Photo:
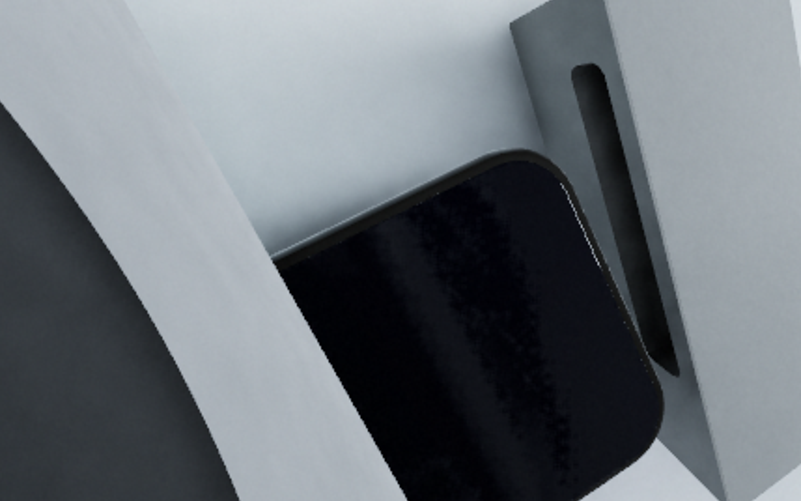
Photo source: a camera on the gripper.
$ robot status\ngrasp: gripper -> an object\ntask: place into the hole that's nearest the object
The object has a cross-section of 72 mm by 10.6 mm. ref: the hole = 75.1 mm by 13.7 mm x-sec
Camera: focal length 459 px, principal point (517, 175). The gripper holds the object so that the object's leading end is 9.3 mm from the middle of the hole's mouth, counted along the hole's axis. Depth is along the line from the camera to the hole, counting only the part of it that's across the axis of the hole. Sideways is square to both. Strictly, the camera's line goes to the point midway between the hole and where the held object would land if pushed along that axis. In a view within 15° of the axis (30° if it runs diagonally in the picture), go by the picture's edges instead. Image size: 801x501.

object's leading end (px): (611, 280)
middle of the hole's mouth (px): (626, 229)
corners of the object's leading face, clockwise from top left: (549, 158), (564, 158), (673, 404), (650, 383)
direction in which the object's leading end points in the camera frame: [0.88, -0.44, 0.20]
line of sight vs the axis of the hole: 63 degrees
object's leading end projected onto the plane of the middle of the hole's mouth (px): (646, 263)
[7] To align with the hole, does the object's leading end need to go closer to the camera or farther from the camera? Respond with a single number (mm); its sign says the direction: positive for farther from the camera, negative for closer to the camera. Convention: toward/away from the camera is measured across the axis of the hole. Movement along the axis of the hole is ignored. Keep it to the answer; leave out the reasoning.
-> 0.4
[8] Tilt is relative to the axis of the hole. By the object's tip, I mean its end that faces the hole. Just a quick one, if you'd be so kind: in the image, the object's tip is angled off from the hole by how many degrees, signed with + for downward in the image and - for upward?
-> -3°
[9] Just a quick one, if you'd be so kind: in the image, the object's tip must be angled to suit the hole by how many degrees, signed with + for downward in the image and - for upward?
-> +3°
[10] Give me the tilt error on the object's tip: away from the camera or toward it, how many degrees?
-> Toward the camera, 6°
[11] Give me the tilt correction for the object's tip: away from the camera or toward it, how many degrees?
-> Away from the camera, 6°
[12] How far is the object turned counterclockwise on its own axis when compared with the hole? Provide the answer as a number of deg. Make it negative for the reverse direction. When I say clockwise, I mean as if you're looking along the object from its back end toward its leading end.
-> 7
